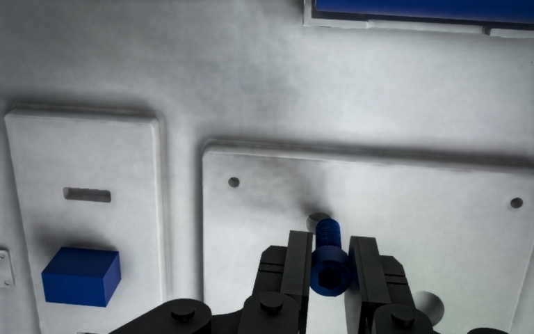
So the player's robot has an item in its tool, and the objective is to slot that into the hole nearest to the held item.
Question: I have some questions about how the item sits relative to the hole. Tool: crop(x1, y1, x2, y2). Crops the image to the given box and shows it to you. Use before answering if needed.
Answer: crop(290, 200, 390, 300)
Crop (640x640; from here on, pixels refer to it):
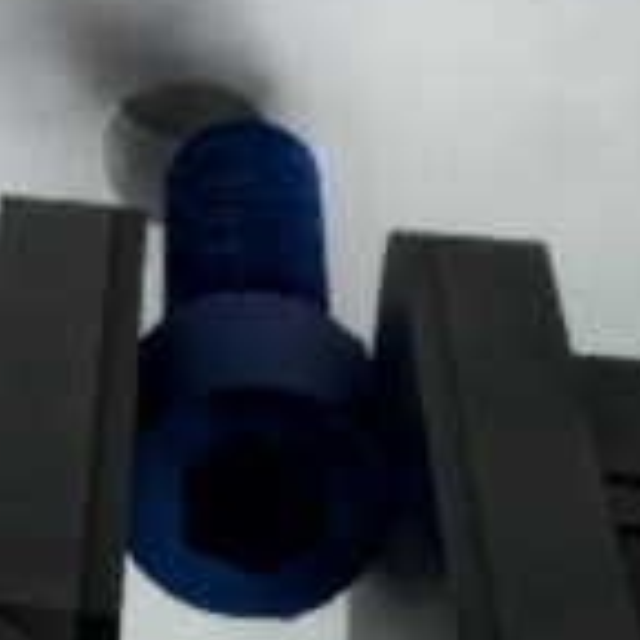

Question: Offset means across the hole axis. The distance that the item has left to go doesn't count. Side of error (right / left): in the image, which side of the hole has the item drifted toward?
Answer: Right

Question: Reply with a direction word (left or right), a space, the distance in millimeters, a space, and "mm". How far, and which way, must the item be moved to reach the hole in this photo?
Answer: left 2.8 mm
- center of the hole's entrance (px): (187, 155)
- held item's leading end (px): (242, 187)
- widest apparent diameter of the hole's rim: 171 px
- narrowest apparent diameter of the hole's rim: 144 px
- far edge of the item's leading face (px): (242, 255)
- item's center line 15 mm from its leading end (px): (247, 344)
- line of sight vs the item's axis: 30°
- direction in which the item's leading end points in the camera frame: [0.08, -0.40, 0.91]
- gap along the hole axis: 3.8 mm
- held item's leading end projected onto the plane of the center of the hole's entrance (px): (241, 149)
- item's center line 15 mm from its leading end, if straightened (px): (244, 349)
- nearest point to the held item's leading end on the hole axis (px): (187, 193)
